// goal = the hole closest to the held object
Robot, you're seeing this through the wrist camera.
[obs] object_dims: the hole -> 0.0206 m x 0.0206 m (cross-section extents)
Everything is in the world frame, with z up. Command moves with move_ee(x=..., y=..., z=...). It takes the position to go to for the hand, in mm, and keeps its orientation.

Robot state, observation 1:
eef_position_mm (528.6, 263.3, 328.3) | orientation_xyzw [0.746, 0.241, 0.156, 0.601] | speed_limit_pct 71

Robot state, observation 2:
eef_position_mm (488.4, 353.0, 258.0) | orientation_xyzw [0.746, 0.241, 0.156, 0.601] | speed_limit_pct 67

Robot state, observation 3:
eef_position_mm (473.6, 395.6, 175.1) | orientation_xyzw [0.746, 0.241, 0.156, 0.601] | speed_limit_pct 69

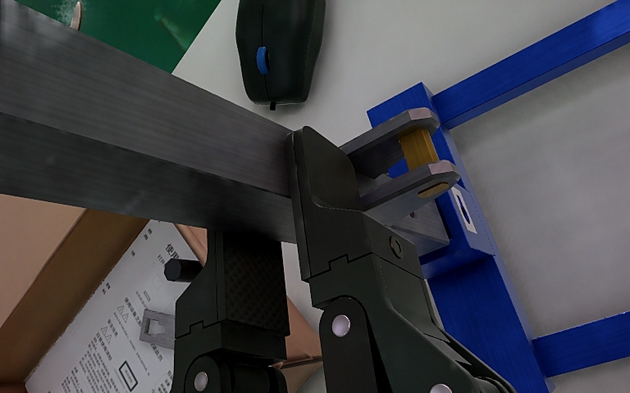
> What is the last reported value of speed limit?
69%
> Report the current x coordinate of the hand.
473.6 mm
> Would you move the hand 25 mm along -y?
move_ee(x=473.6, y=370.6, z=175.1)
